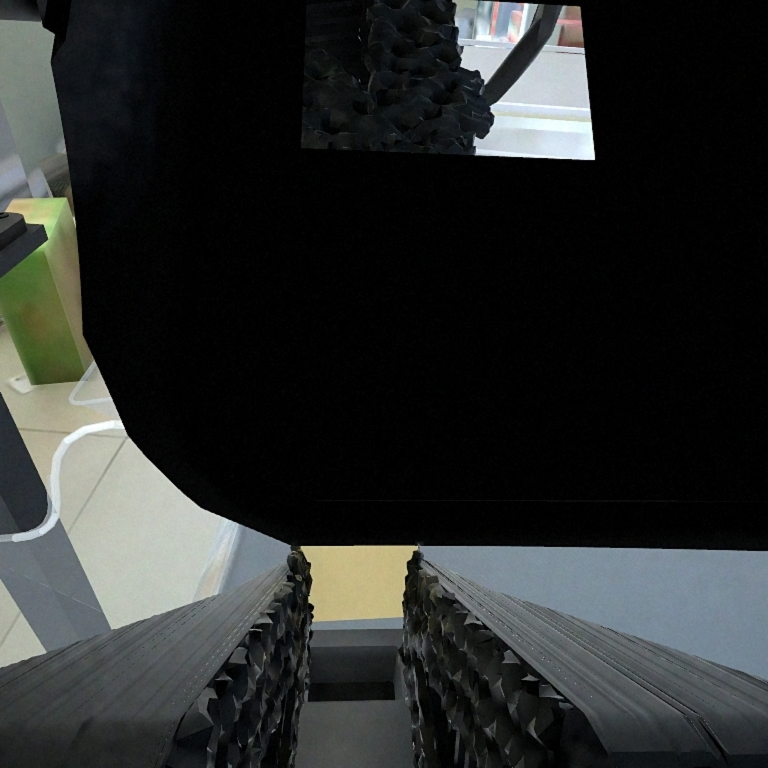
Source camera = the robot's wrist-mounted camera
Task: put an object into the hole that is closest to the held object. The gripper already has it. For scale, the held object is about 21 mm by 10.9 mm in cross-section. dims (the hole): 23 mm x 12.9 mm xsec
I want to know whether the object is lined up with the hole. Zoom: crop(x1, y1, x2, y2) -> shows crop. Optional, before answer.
crop(210, 450, 500, 740)
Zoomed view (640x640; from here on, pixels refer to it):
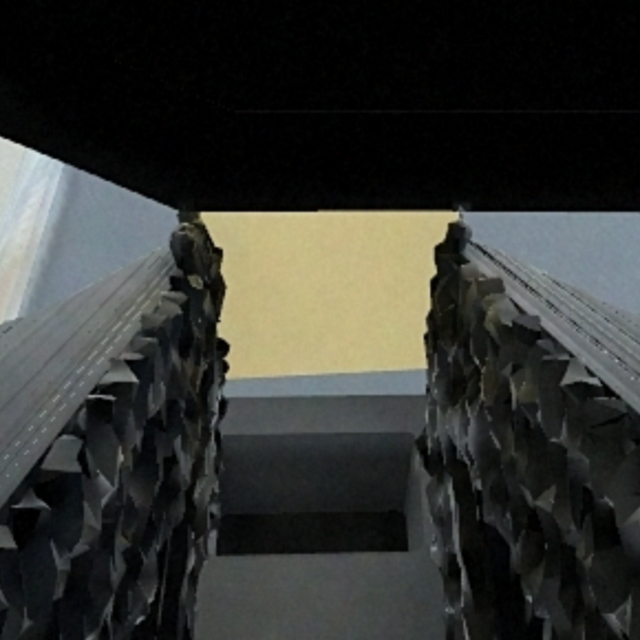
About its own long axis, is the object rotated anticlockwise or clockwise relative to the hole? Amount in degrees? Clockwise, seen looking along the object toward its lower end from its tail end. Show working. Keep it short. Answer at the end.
Across its lower end, its midline runs from [204, 332] to [435, 321]
Matched to the hole, that would run from [204, 327] to [435, 325]
So it's rolled about 2° anticlockwise
=> anticlockwise, 2 degrees
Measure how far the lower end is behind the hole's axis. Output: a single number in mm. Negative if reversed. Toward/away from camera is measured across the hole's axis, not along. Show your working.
Lower end at [321, 326], hole at [315, 491]
Gap along the axis ≈ 34.6 mm
Pushed straight in, it lands at [313, 505]
Its miss has a component of 14.3 px toward the viewer
Scale that way ≈ 9.41 px/mm
Offset = 14.3 / 9.41 = 1.5 mm
=> -1.5
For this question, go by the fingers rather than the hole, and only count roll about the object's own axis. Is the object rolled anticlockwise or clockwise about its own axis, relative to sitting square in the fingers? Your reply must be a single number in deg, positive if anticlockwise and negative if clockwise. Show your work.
Across its lower end, its midline runs from [204, 332] to [435, 321]
Square in the fingers, that would run from [204, 326] to [436, 326]
So it's rolled about 3° anticlockwise
=> 3
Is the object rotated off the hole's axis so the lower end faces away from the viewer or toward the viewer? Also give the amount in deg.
toward, 7 degrees
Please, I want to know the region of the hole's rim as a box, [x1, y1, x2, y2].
[205, 431, 425, 556]
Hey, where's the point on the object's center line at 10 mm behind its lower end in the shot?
[323, 250]
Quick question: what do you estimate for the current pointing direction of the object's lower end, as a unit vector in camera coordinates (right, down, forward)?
[-0.05, 0.86, 0.51]
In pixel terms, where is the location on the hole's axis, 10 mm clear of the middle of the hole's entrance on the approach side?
[317, 445]
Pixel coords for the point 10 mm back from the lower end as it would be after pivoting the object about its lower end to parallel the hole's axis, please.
[323, 261]
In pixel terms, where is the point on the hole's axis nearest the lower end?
[323, 311]
